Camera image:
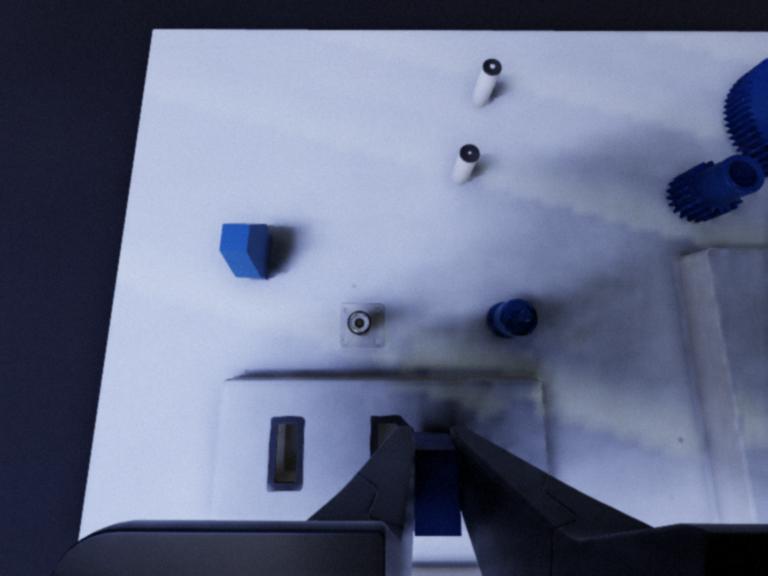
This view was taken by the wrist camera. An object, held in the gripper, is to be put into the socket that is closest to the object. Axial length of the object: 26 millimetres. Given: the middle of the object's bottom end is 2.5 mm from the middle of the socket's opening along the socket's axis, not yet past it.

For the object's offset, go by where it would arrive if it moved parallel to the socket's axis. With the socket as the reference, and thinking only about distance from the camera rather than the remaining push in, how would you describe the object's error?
Further from the camera than the target
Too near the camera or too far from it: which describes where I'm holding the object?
Too far from it.
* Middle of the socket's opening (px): (392, 451)
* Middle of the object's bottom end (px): (425, 457)
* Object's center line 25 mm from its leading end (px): (436, 490)
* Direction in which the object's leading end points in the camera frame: [0.00, 0.16, 0.99]
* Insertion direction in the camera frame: [0.00, 0.18, 0.98]
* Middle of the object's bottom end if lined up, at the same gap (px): (392, 453)
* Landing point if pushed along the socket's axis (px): (424, 455)
